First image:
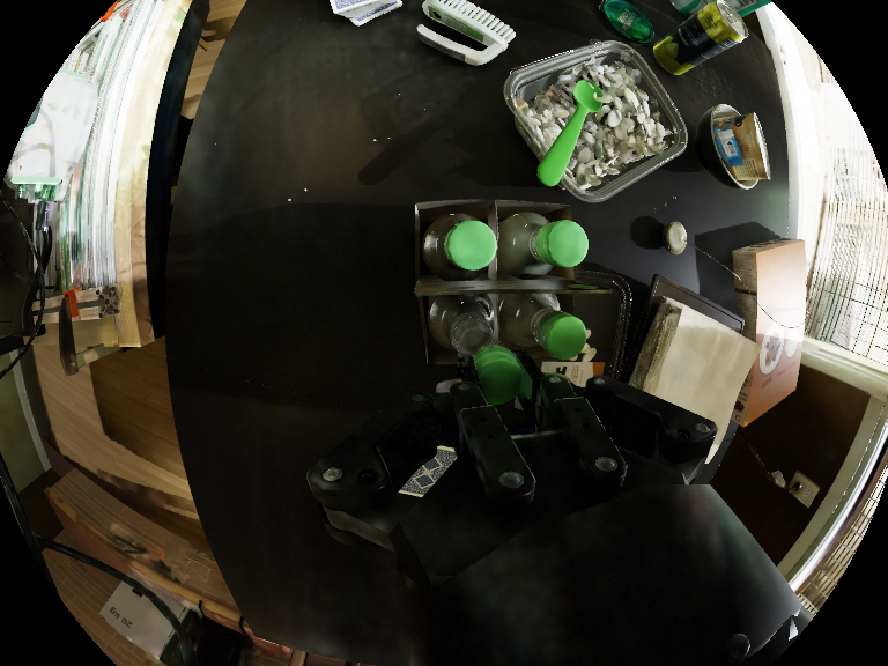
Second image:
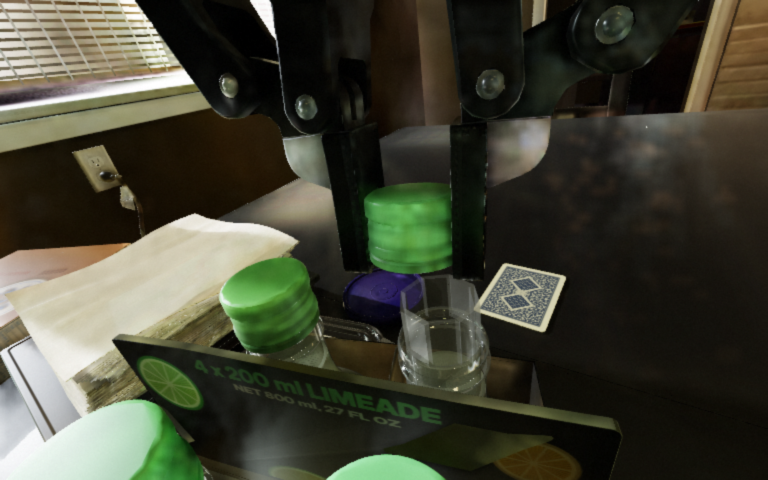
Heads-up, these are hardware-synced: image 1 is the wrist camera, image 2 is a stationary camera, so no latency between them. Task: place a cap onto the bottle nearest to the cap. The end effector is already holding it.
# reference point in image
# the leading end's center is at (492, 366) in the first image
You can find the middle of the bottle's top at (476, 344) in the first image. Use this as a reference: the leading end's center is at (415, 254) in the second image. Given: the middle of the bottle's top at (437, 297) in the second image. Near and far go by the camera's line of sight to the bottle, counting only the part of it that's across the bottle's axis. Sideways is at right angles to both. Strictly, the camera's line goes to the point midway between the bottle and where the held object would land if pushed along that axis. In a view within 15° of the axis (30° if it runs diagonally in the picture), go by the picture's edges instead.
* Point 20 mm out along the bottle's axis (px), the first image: (483, 355)
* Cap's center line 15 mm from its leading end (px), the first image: (498, 381)
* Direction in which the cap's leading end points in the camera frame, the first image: [-0.05, -0.39, 0.92]
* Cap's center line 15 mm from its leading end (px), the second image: (412, 200)
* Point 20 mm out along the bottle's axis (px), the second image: (431, 225)
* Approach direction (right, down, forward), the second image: [0.15, 0.87, 0.47]
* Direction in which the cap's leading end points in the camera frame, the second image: [0.09, 0.94, 0.34]
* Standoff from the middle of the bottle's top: 5.6 mm
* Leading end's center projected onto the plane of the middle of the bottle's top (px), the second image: (417, 270)
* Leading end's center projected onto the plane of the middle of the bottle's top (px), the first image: (490, 362)

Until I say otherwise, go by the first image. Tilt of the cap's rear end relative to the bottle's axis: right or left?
Left

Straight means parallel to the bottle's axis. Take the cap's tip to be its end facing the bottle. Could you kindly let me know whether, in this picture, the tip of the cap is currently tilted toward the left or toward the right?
The tip is tilted toward the right.

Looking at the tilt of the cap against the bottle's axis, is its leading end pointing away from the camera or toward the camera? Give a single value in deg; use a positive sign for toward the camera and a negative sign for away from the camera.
8

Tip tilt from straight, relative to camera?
8° toward the camera.

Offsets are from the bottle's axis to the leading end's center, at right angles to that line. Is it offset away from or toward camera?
Away

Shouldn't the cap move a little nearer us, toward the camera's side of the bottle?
Yes
